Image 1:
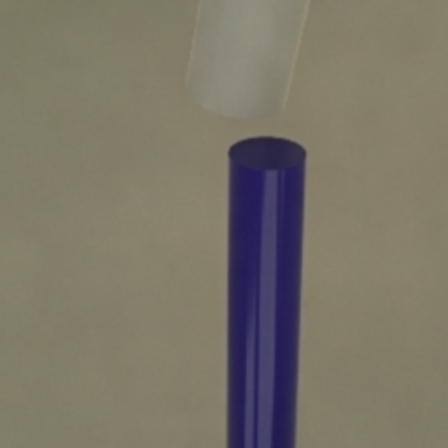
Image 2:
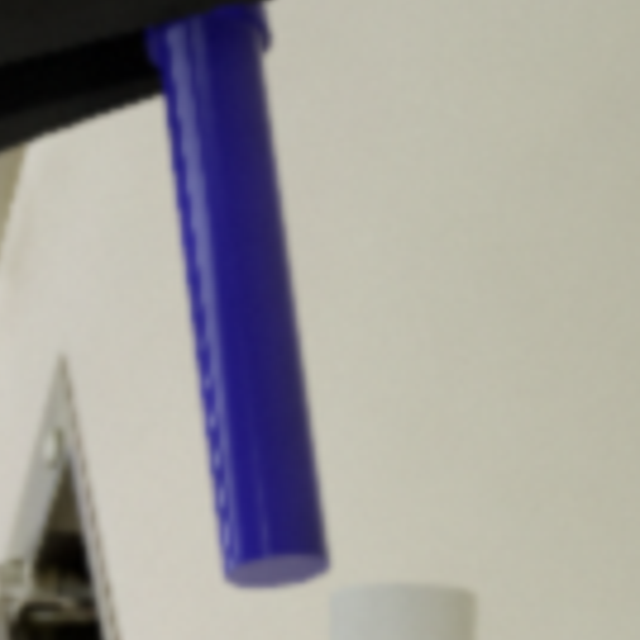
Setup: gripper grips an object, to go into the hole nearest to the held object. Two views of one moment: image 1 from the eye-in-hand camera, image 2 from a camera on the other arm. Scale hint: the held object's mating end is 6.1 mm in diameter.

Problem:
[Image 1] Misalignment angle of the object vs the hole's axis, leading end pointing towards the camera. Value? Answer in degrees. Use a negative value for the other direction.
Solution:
-5

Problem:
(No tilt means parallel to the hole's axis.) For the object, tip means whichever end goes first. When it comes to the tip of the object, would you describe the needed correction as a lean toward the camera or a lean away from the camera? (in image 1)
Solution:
Toward

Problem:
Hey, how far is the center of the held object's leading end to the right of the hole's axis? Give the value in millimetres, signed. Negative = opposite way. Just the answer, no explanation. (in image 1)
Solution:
+3.4

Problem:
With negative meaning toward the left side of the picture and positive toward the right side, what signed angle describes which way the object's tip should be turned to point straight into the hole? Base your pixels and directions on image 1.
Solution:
+10°

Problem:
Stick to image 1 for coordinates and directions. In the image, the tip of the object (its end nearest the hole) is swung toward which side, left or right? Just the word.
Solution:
left

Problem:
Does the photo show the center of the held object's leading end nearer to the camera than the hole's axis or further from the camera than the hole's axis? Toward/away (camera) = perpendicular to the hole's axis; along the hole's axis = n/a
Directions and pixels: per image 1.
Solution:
Nearer

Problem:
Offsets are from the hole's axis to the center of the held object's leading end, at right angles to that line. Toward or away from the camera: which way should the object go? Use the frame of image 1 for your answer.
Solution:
Away from the camera
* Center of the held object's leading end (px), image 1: [267, 153]
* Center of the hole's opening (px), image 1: [236, 92]
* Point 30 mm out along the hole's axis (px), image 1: [181, 366]
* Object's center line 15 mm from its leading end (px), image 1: [263, 315]
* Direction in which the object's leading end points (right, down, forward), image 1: [0.03, -0.86, -0.50]
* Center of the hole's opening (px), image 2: [404, 595]
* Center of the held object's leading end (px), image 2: [277, 572]
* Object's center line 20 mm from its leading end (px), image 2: [237, 262]
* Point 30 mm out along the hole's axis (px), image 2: [412, 110]
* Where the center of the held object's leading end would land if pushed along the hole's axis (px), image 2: [277, 593]
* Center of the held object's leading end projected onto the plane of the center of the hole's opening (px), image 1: [270, 139]
